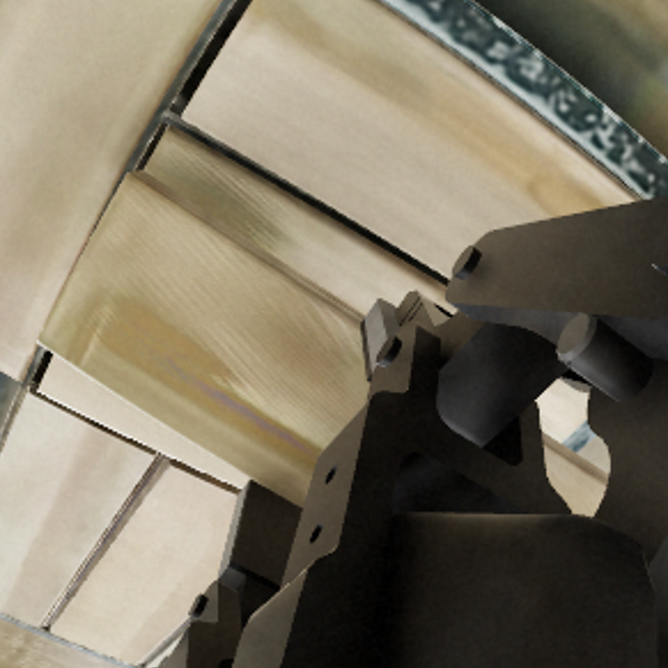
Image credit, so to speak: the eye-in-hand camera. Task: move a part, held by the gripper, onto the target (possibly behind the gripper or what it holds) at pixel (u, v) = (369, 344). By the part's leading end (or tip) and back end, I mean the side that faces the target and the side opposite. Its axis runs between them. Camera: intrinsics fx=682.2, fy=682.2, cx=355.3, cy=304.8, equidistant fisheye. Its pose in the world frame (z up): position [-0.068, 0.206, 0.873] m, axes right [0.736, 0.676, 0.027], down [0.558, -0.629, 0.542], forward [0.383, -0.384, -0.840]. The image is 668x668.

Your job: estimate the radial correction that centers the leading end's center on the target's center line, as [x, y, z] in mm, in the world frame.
[0.9, 4.3, 0.0]

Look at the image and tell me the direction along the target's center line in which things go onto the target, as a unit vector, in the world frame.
[0.00, 0.00, -1.00]

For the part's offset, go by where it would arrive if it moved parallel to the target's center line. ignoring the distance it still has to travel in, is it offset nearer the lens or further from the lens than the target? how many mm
further from the lens, 2.4 mm

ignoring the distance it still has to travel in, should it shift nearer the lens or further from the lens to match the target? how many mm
nearer the lens, 2.4 mm

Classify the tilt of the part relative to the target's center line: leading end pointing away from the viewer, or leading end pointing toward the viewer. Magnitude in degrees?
Away, 18°

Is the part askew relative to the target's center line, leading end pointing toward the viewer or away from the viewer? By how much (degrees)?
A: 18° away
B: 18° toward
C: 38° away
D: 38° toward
A

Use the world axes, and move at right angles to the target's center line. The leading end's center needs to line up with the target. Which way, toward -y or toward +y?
+y

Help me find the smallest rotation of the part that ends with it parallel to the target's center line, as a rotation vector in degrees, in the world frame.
[13, 12, 0]
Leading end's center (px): (359, 420)
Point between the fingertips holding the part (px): (345, 430)
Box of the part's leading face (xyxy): [54, 168, 633, 605]
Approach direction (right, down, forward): [-0.03, -0.54, 0.84]
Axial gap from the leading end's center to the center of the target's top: 27.2 mm
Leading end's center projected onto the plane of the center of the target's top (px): (356, 352)
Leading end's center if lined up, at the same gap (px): (374, 412)
